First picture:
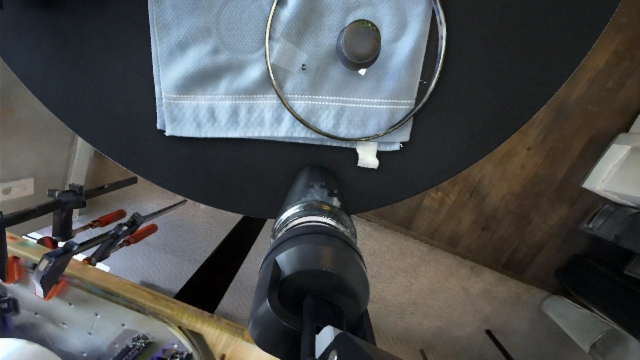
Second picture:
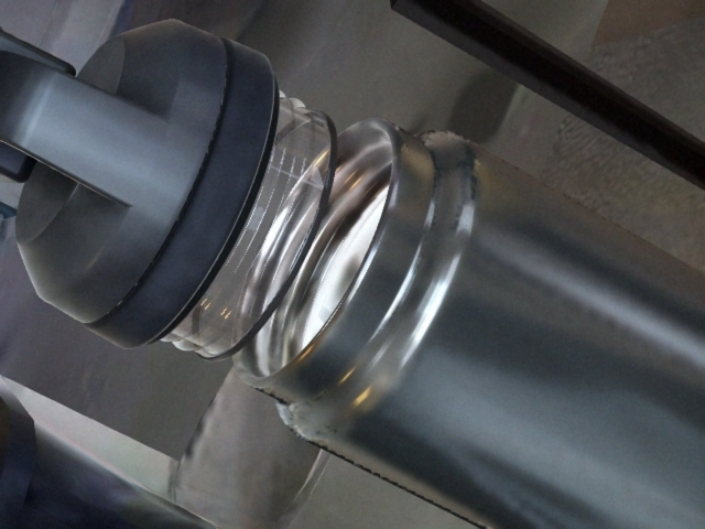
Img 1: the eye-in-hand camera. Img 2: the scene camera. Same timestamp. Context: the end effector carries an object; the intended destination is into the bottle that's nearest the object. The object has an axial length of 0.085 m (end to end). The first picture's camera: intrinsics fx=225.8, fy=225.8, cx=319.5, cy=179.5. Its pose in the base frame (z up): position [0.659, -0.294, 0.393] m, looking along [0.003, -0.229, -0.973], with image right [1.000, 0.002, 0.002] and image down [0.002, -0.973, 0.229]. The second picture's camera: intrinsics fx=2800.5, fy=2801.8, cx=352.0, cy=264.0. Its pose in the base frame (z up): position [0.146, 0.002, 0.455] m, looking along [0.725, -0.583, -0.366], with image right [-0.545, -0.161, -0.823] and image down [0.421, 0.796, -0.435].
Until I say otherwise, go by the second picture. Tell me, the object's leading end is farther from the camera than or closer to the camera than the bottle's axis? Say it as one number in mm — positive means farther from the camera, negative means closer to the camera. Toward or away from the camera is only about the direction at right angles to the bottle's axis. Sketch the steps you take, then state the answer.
The second picture: leading end at [267, 238], bottle at [312, 249]
The first picture: leading end at [312, 257], bottle at [313, 252]
Let g be the gap along the axis, d the offset away from the second picture's camera, and s the offset downward in the second picture
s ≈ 2.6 mm
In the second picture it looks 11.0 mm out along the axis: 0.94 g + 0.35 d = 11.0
In the first picture it looks -0.2 mm across the axis (right is positive): 0.81 d + 0.58 s = -0.2
Solving: g = 12.5 mm, d = -2.1 mm
So: -2.1

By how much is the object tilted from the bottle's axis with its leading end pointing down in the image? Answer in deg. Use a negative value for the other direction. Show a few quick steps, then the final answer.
Leading end at [267, 238]
50 mm back along its center line: [90, 150]
If it were straight, that would be at [93, 146]
The difference has a component of 4.7 px down in the image
At about 4.17 px/mm, that's 4.7 / 4.17 = 1.1 mm
Its rear end leans asin(1.1 / 50) = 1° that way, so its leading end points up in the image
So: -1

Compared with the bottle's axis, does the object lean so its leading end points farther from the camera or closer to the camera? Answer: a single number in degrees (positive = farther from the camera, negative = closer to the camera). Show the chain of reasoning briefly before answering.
Leading end at [267, 238]
50 mm back along its center line: [90, 150]
If it were straight, that would be at [93, 146]
The difference has a component of 1.6 px farther from the camera
At about 1.13 px/mm, that's 1.6 / 1.13 = 1.4 mm
Its rear end leans asin(1.4 / 50) = 2° that way, so its leading end points closer to the camera
So: -2
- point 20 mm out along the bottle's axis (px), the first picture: [312, 266]
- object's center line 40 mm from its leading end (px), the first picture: [313, 290]
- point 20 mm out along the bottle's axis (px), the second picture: [245, 214]
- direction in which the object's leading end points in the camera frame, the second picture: [0.84, 0.42, 0.34]
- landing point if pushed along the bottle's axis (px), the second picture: [310, 260]
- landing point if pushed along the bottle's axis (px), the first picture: [313, 249]

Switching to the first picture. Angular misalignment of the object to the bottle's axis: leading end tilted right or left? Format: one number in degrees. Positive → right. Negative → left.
-2

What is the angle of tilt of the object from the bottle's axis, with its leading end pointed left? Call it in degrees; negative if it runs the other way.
2
